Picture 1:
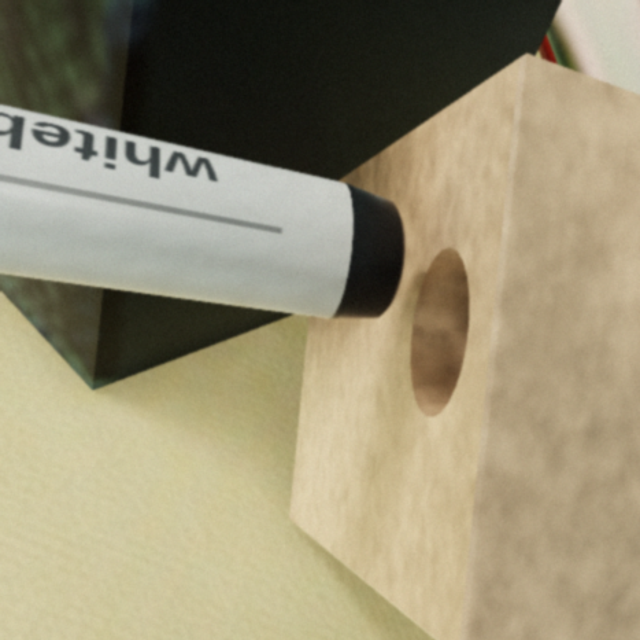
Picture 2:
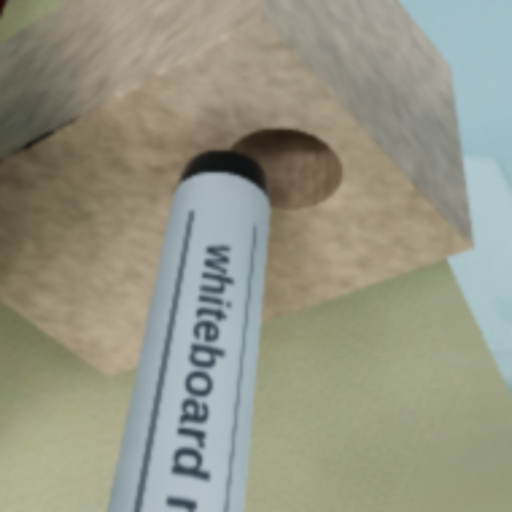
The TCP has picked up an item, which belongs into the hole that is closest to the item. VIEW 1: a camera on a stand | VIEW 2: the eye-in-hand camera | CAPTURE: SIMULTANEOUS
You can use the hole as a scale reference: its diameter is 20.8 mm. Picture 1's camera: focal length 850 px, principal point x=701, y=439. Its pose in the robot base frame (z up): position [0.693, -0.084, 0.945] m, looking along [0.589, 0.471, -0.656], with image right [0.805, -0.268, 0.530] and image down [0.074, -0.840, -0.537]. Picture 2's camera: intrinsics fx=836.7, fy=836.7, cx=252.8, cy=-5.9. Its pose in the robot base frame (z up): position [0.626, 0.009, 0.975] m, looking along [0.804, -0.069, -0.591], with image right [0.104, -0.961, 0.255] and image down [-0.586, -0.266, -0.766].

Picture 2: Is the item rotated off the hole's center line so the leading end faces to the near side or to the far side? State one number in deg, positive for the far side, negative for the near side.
-0.1
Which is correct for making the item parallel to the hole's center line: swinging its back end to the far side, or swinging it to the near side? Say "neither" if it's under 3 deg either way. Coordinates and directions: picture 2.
neither
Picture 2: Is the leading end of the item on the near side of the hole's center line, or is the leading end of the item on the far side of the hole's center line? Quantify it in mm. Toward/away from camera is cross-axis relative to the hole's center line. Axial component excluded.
Near side, 2.2 mm
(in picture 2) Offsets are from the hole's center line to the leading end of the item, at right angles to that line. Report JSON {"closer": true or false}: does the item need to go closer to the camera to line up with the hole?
{"closer": false}
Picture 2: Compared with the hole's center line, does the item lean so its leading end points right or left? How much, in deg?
Left, 1.0 deg
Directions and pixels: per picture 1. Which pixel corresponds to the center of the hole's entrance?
x=437, y=332
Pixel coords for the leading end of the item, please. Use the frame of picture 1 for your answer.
x=390, y=261
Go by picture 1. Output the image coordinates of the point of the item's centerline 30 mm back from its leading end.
x=96, y=207
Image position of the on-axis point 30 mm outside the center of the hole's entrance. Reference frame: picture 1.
x=148, y=289
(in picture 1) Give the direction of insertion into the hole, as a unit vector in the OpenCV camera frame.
[0.80, 0.07, 0.59]
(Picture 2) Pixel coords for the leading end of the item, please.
x=225, y=175
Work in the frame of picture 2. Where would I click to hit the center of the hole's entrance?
x=283, y=170
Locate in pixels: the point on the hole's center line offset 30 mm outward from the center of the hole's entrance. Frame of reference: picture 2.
x=268, y=323
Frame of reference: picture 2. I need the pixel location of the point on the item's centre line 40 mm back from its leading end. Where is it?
x=191, y=406
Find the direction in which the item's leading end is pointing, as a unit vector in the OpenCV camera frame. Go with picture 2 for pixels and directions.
[0.09, -0.59, 0.80]
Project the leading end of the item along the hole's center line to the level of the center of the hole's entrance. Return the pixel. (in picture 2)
x=229, y=154
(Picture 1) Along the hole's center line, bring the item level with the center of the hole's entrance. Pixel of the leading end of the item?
x=429, y=268
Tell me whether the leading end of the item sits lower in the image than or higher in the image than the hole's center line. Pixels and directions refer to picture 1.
Higher
